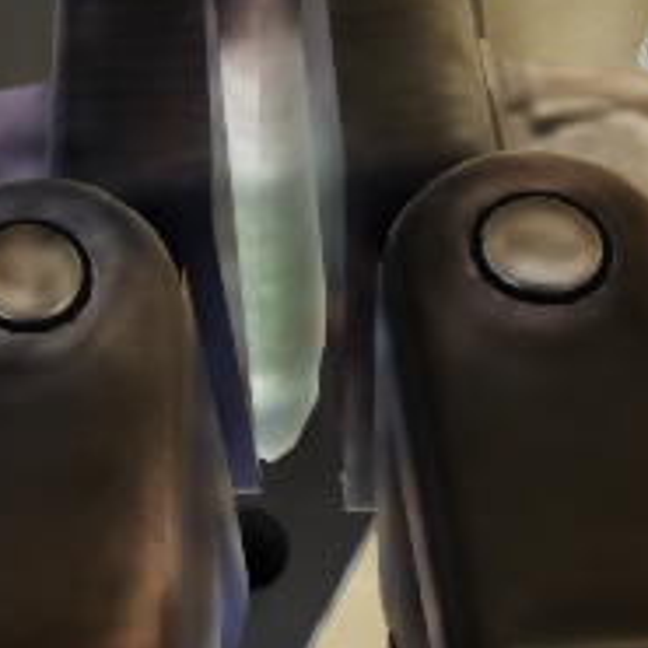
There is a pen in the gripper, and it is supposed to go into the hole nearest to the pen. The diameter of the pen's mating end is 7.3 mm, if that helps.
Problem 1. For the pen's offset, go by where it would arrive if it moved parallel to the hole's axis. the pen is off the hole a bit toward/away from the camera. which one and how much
away, 2.6 mm
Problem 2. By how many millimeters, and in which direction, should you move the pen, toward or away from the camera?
2.6 mm toward the camera
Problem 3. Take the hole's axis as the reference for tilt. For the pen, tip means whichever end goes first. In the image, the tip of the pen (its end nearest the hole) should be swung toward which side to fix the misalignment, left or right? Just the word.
left
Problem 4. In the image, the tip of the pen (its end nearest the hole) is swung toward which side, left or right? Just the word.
right
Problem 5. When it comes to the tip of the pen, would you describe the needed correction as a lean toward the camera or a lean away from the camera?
Toward
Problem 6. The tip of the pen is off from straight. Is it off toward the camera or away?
away
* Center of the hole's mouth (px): (248,547)
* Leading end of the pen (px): (270,453)
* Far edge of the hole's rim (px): (260,509)
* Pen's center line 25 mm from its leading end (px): (267,341)
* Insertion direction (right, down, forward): [-0.08, 0.59, 0.80]
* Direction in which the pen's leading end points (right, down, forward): [0.04, 0.59, 0.81]
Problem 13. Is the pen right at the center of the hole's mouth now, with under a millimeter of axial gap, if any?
No
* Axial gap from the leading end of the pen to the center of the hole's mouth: 17.4 mm
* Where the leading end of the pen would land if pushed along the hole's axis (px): (249,520)
